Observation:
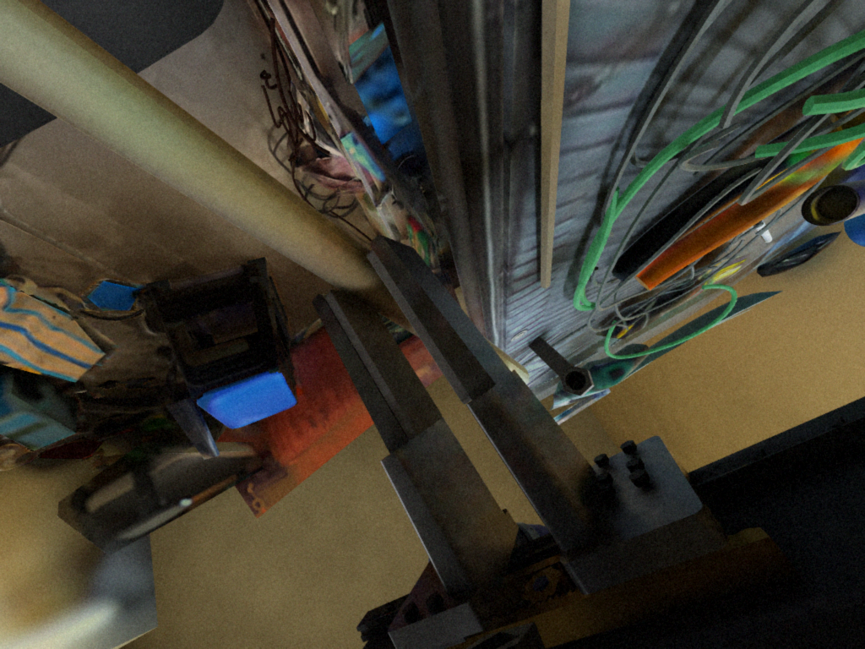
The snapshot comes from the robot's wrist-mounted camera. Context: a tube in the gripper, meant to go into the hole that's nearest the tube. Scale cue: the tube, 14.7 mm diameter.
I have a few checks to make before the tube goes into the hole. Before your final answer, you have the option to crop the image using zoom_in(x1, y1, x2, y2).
zoom_in(490, 300, 630, 440)
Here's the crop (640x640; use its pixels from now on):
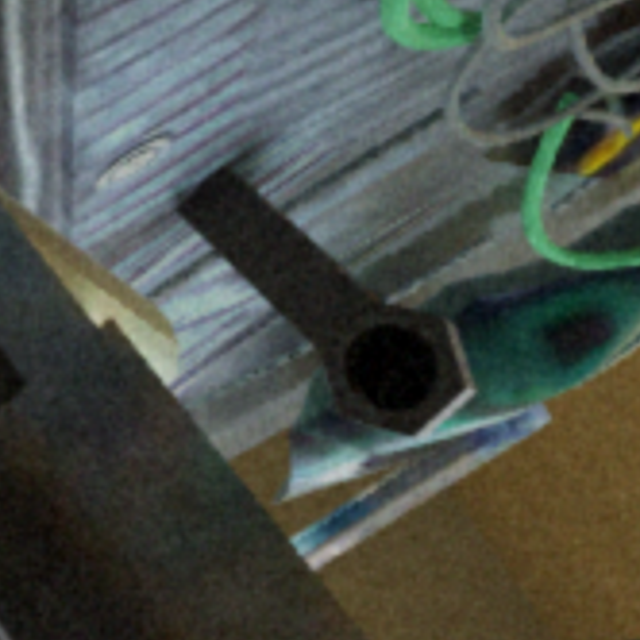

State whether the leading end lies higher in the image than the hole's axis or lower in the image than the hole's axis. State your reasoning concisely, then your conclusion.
Leading end at (118, 362), hole at (390, 367)
Gap along the axis ≈ 135.1 mm
Pushed straight in, it lands at (312, 388)
Its miss has a component of 20.6 px toward the bottom of the picture
Scale that way ≈ 5.5 px/mm
Offset = 20.6 / 5.5 = 3.7 mm
Final answer: lower

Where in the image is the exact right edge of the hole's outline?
(438, 366)

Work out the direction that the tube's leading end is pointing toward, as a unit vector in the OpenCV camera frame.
[0.63, 0.43, 0.65]

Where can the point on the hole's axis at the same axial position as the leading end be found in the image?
(245, 324)
